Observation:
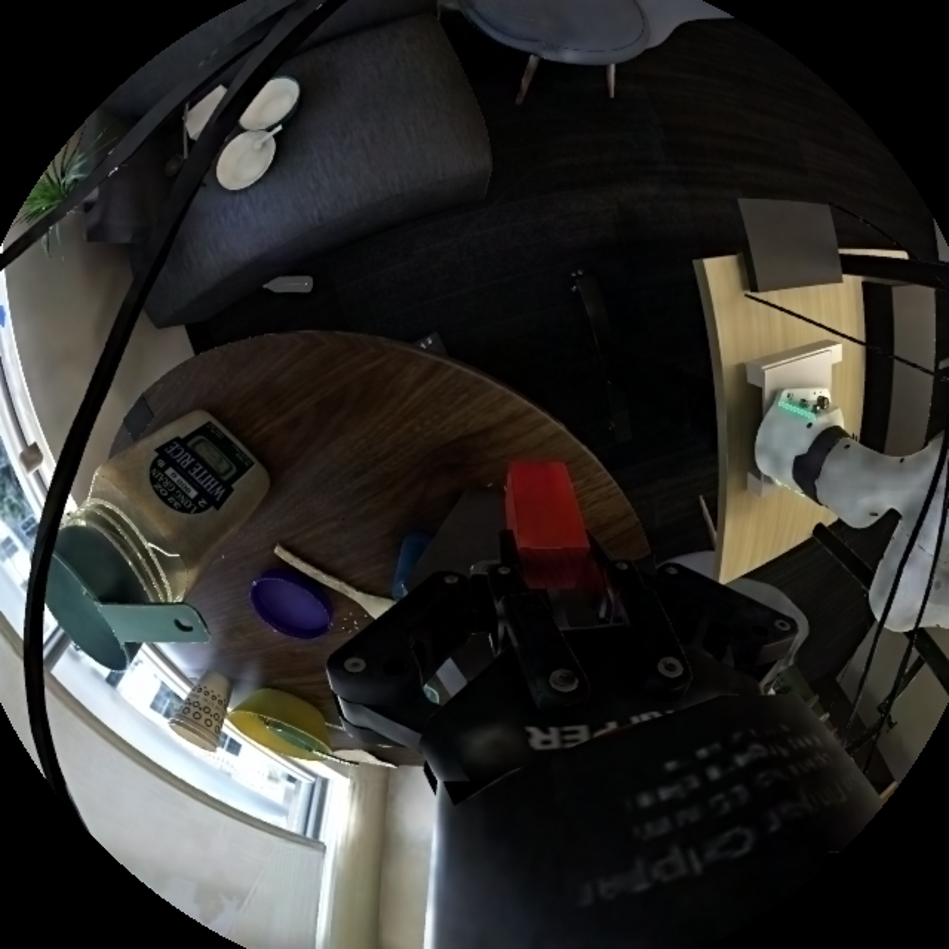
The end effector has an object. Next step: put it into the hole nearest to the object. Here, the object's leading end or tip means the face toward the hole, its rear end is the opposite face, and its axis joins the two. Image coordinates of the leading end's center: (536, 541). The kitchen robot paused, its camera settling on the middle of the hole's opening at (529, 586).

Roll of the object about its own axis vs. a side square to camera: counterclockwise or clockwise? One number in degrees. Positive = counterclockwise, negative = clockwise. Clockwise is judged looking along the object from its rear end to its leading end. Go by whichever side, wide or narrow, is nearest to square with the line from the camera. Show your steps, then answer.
Across its leading end, its midline runs from (508, 541) to (564, 541)
Square to the camera, that would run from (508, 535) to (565, 546)
So it's rolled about 15° counterclockwise
So: 15

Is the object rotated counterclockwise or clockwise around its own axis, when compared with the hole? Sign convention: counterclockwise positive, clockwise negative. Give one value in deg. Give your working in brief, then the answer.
Across its leading end, its midline runs from (508, 541) to (564, 541)
Matched to the hole, that would run from (508, 541) to (564, 540)
So it's rolled about 1° clockwise
So: -1

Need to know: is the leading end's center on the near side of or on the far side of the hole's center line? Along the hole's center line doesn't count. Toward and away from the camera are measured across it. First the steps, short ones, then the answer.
Leading end at (536, 541), hole at (529, 586)
Gap along the axis ≈ 26.6 mm
Pushed straight in, it lands at (529, 579)
Its miss has a component of 6.6 px to the far side
Scale that way ≈ 1.21 px/mm
Offset = 6.6 / 1.21 = 5.5 mm
So: far side

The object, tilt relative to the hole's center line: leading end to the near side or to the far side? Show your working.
If it were straight, the object would be seen about 55° from end-on
It's seen about 43° from end-on
Its rear end leans 55 - 43 = 12° to the near side, so its leading end points to the far side
So: far side
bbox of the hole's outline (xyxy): [495, 551, 569, 630]
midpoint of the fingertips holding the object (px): (542, 550)
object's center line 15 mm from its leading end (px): (541, 520)
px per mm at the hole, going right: 1.8
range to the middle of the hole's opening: 19.9 cm
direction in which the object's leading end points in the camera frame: [-0.02, 0.79, 0.61]
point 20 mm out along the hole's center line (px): (534, 557)
